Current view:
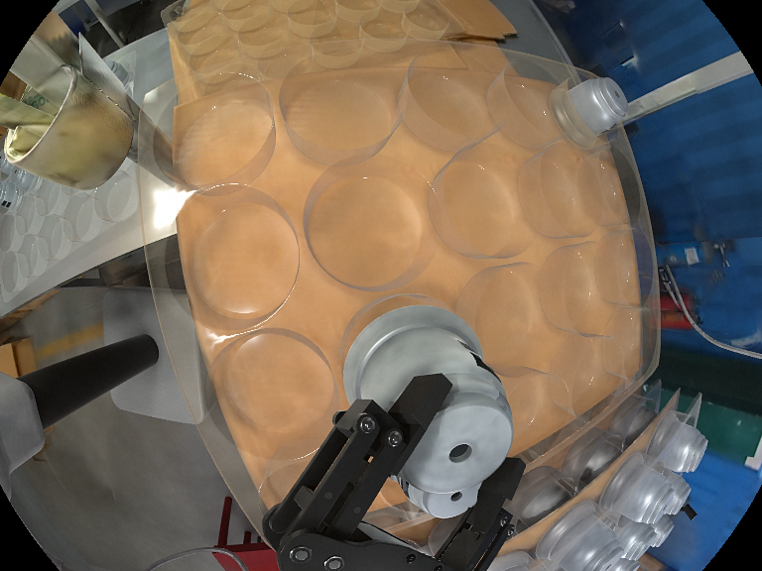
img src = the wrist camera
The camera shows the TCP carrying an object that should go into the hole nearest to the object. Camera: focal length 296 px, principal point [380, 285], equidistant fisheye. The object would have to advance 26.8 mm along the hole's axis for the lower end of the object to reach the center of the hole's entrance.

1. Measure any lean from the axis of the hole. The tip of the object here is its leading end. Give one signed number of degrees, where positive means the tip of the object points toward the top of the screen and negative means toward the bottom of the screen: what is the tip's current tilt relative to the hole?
6
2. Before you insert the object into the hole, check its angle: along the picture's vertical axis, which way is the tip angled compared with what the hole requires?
Up
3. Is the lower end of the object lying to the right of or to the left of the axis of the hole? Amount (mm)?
left, 6 mm
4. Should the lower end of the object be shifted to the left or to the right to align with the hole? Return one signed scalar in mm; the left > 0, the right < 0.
-6
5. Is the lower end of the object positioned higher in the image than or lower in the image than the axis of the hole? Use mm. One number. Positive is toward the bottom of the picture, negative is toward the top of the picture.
0
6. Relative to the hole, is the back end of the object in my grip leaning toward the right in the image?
No
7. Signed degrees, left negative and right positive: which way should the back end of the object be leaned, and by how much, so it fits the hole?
+6°
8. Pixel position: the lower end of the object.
[416, 374]
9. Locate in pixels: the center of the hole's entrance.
[411, 363]
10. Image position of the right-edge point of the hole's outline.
[472, 357]
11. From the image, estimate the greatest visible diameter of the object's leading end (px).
142 px
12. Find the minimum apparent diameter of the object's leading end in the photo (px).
124 px
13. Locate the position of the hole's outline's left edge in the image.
[341, 367]
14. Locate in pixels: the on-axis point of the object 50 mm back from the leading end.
[438, 414]
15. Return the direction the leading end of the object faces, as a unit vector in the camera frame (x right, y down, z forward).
[-0.11, -0.12, 0.99]
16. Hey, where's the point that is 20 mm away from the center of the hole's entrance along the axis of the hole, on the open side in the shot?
[420, 371]
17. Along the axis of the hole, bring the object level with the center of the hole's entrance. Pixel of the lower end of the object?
[404, 363]
